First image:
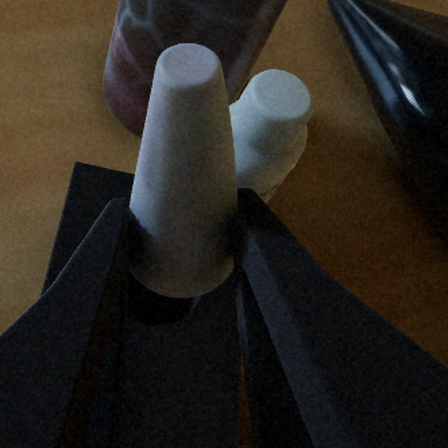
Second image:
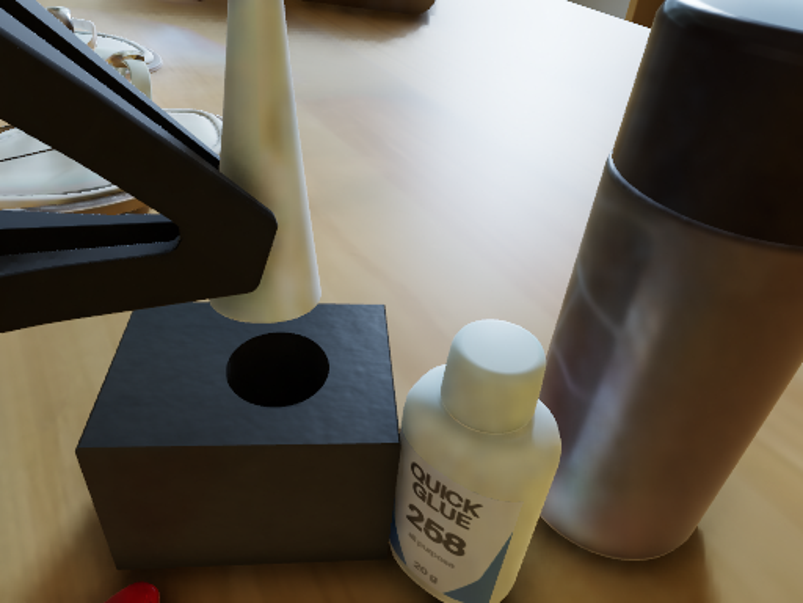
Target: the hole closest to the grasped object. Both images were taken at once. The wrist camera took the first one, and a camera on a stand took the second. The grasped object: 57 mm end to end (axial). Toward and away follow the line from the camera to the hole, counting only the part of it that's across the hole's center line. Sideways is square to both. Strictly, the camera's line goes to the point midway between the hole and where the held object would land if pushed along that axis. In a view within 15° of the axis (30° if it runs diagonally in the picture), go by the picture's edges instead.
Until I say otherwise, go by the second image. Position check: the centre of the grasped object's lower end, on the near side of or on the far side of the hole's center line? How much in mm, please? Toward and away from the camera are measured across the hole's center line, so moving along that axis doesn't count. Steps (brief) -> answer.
The second image: leading end at [265, 298], hole at [278, 367]
The first image: leading end at [180, 246], hole at [152, 274]
Let g be the gap along the axis, d the offset away from the second image's camera, and s the offset to the right in the second image
s ≈ -1.8 mm
In the second image it looks 13.9 mm out along the axis: 0.73 g + 0.68 d + 0.01 s = 13.9
In the first image it looks 2.3 mm across the axis (right is positive): -0.9 d - 0.43 s = 2.3
Solving: g = 20.6 mm, d = -1.7 mm
Final answer: Near side, 1.7 mm

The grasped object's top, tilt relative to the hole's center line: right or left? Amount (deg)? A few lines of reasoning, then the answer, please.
Leading end at [265, 298]
50 mm back along its center line: [256, 26]
If it were straight, that would be at [250, 36]
The difference has a component of 6.2 px right
At about 6.43 px/mm, that's 6.2 / 6.43 = 1.0 mm
Its top leans asin(1.0 / 50) = 1° that way, so its leading end points left
Final answer: Right, 1°

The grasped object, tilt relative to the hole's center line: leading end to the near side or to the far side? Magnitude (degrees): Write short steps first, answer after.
If it were straight, the grasped object would be seen about 53° from end-on
It's seen about 65° from end-on
Its top leans 65 - 53 = 12° to the far side, so its leading end points to the near side
Final answer: Near side, 12°
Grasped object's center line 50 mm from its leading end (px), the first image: [187, 93]
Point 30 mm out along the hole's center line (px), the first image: [183, 217]
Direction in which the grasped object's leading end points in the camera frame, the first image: [0.00, 0.64, 0.76]
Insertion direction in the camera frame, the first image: [-0.21, 0.61, 0.76]
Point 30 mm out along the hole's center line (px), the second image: [272, 254]
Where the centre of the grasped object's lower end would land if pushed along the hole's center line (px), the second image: [270, 372]
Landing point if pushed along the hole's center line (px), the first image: [159, 283]
